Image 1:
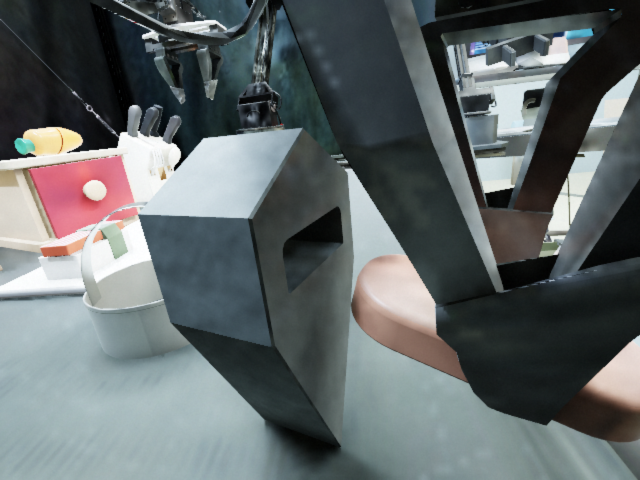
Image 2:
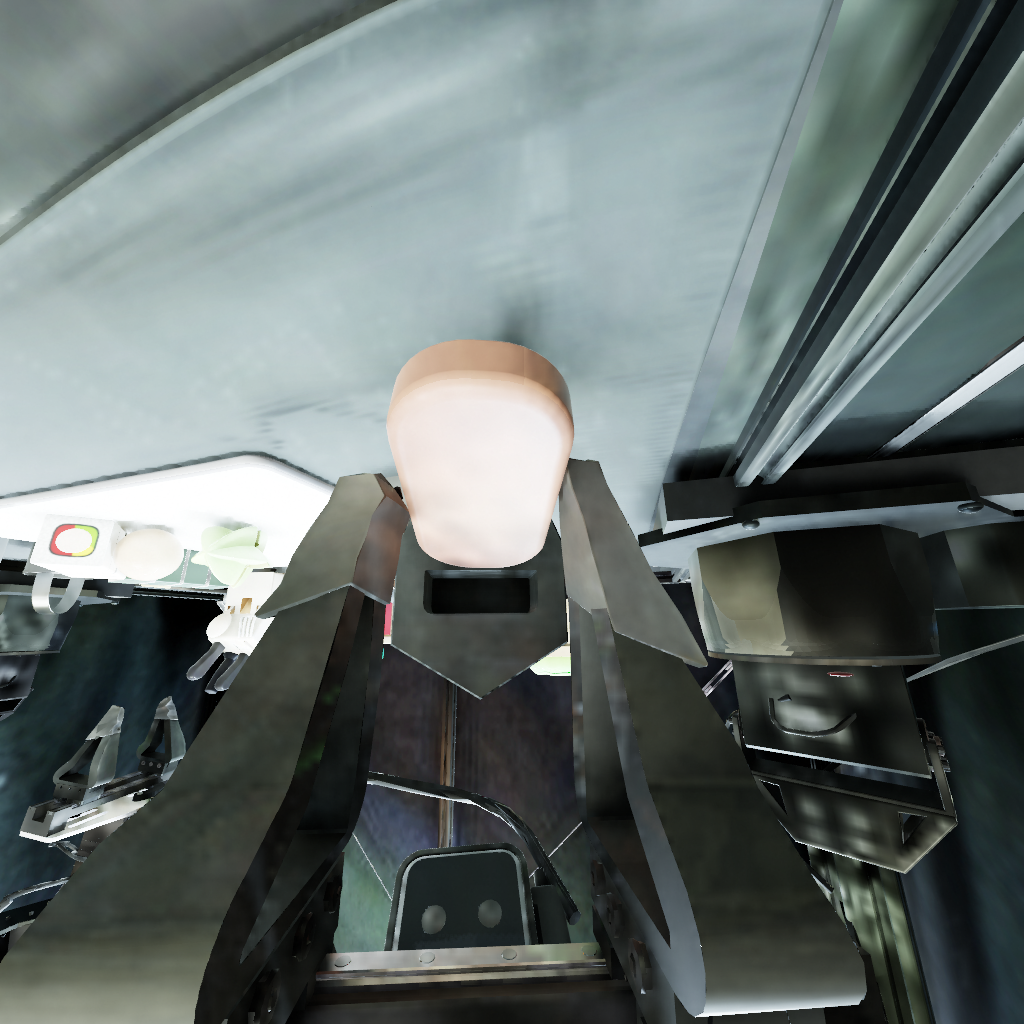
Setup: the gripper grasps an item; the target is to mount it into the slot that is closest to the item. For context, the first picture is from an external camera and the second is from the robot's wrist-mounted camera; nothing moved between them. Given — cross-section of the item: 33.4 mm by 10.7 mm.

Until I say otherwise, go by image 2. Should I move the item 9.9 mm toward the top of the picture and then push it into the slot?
Not yet. That move goes the wrong way. Swing the item's tail end 16 degrees toward the bottom of the picture, pivoting on its leading end. Move the item 9.9 mm toward the bottom of the picture. Then push it straight in.
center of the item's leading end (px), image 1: [359, 278]
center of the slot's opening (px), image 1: [317, 243]
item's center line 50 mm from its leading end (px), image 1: [561, 354]
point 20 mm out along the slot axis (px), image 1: [386, 248]
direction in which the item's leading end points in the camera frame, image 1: [-0.89, -0.31, 0.33]
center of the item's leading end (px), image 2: [481, 553]
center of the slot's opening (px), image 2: [481, 591]
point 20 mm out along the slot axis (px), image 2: [481, 584]
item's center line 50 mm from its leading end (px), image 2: [482, 436]
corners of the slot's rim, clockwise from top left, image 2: [424, 570], [537, 569], [538, 612], [422, 613]
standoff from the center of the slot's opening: 12.0 mm
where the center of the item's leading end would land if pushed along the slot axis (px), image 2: [481, 560]
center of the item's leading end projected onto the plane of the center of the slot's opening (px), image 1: [321, 274]
